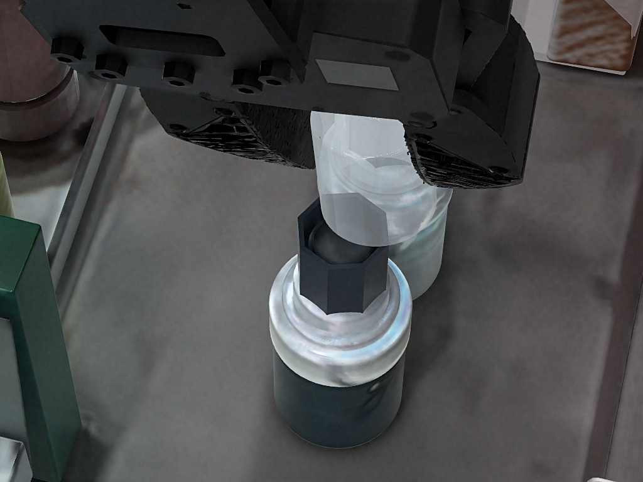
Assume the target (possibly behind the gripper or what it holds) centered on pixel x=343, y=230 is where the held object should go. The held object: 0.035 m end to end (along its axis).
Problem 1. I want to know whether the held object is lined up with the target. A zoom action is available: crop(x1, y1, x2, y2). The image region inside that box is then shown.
crop(250, 90, 490, 330)
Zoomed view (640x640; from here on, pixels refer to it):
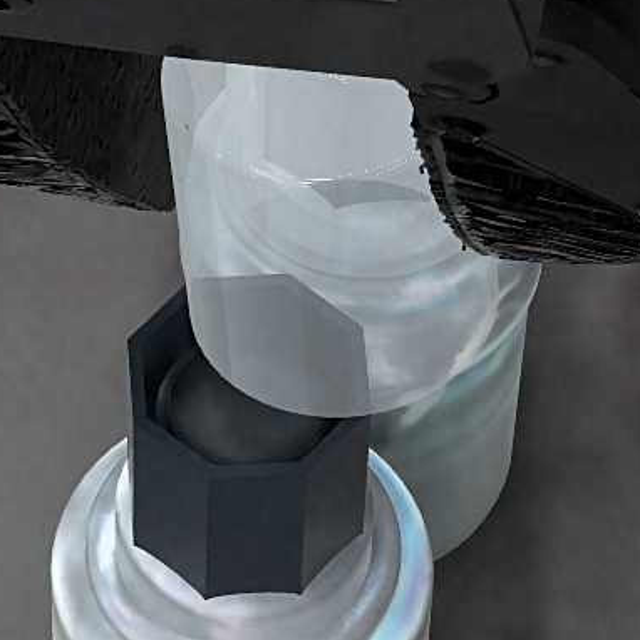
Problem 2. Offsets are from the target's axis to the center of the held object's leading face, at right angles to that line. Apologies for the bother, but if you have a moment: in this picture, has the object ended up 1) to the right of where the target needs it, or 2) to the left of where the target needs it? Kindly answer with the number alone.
1
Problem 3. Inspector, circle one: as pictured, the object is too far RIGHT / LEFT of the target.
Right
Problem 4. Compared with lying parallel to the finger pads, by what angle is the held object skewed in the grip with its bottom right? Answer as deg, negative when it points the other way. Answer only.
0
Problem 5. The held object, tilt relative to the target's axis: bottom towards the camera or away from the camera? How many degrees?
towards, 6°
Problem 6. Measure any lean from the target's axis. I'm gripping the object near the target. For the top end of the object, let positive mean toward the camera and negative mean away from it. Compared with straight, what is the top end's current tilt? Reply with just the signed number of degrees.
-6
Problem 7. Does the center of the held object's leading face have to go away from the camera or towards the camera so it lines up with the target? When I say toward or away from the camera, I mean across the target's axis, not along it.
towards
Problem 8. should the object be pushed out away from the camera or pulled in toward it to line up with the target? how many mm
pulled in toward the camera, 7.0 mm
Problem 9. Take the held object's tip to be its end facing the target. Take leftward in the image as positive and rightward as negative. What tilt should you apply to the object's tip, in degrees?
5°
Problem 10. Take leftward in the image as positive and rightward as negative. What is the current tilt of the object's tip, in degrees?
-5°
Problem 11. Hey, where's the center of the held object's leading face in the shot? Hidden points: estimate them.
(343, 296)
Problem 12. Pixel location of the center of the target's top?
(248, 374)
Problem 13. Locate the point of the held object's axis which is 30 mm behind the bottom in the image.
(325, 98)
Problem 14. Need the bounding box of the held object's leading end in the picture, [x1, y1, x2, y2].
[190, 179, 498, 417]
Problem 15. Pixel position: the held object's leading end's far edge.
(349, 179)
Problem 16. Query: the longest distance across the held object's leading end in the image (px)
309 px
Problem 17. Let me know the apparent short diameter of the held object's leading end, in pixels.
235 px
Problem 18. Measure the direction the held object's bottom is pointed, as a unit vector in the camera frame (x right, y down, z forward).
[0.08, 0.62, 0.78]
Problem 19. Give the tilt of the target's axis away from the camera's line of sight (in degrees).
32°
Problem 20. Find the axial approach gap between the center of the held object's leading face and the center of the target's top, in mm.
4.6 mm
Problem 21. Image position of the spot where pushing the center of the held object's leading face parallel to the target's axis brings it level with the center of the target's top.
(342, 321)
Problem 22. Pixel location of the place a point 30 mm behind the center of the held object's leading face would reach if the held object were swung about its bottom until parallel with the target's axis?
(353, 125)
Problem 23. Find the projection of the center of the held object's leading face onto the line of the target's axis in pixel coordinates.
(249, 350)
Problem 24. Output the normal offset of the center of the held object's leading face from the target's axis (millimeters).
11.6 mm
